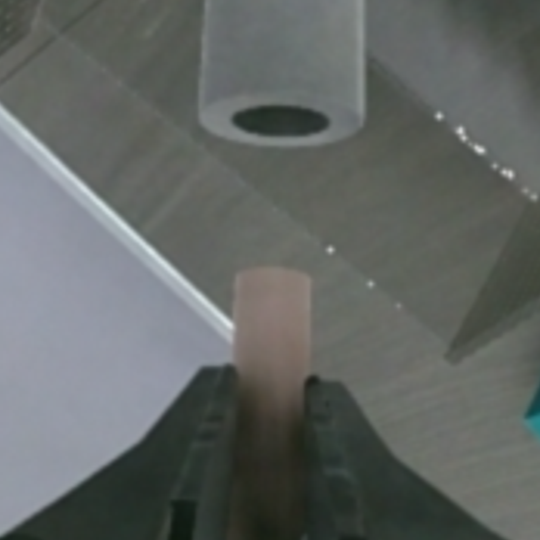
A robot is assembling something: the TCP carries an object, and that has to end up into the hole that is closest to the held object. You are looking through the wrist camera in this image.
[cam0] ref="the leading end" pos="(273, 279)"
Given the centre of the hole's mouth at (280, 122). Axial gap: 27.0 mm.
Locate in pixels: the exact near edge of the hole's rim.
(281, 105)

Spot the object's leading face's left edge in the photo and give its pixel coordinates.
(235, 277)

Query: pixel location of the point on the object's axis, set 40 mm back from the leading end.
(264, 527)

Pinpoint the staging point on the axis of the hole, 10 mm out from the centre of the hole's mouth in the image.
(279, 178)

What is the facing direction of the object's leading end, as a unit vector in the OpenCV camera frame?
[0.03, -0.96, 0.28]

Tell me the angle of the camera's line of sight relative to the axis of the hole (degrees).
71°

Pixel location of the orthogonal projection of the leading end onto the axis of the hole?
(275, 279)

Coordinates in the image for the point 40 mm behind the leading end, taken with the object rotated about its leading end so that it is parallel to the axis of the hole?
(265, 526)

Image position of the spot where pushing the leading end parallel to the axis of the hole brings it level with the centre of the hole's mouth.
(278, 121)

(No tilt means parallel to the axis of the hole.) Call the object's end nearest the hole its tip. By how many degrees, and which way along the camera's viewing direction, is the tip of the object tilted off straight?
8° away from the camera

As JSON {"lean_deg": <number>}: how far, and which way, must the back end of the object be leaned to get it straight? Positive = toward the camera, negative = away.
{"lean_deg": -8}
